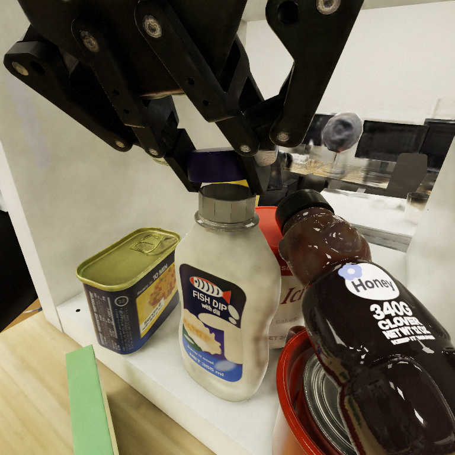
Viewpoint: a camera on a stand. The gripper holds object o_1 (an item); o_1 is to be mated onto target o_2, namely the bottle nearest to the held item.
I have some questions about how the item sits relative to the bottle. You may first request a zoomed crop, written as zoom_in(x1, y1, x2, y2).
zoom_in(150, 100, 290, 240)
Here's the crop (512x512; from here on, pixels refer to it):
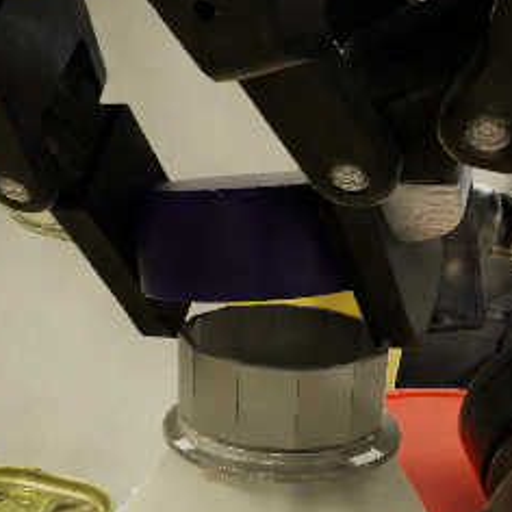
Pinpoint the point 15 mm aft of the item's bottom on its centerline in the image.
[258, 191]
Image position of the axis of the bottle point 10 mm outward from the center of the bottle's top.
[290, 273]
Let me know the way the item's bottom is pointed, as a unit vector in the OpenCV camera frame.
[0.05, 0.94, 0.34]
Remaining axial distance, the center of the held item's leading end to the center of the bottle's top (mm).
6.2 mm
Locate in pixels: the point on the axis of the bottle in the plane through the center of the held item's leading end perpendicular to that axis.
[289, 296]
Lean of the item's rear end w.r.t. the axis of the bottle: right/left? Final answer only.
left
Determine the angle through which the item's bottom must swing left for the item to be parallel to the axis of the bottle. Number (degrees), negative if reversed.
5.8
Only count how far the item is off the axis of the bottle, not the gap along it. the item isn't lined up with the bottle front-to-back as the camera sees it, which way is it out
back, away from the camera
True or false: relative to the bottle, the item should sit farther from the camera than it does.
False
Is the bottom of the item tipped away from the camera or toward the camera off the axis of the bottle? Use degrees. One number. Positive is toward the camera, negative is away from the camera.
5.7
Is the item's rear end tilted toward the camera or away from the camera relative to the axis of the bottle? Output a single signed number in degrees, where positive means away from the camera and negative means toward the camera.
5.7
